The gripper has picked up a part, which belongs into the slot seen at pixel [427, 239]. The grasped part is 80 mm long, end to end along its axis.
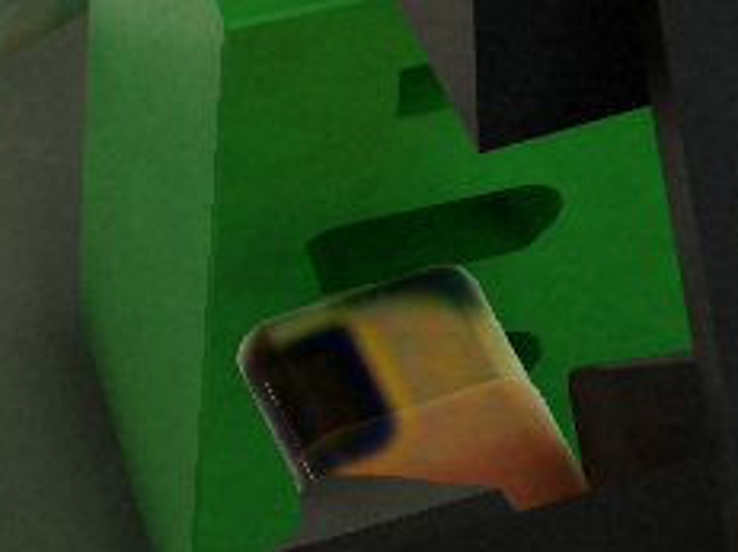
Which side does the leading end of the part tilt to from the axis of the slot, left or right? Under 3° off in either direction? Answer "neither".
Left
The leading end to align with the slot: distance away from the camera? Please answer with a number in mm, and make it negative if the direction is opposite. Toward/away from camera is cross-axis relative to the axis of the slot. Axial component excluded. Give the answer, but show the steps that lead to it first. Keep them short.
Leading end at (353, 320), slot at (427, 239)
Gap along the axis ≈ 7.2 mm
Pushed straight in, it lands at (330, 251)
Its miss has a component of 19.3 px toward the camera
Scale that way ≈ 5.39 px/mm
Offset = 19.3 / 5.39 = 3.6 mm
Answer: 3.6
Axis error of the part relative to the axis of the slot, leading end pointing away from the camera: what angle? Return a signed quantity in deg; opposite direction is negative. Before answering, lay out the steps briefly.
If it were straight, the part would be seen about 62° from end-on
It's seen about 54° from end-on
Its back end leans 62 - 54 = 8° toward the camera, so its leading end points away from the camera
Answer: 8
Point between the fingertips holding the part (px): (461, 494)
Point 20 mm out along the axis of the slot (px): (492, 431)
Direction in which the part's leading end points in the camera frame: [-0.41, -0.70, 0.59]
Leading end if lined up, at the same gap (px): (450, 308)
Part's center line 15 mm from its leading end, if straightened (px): (401, 466)
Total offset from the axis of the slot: 9.1 mm
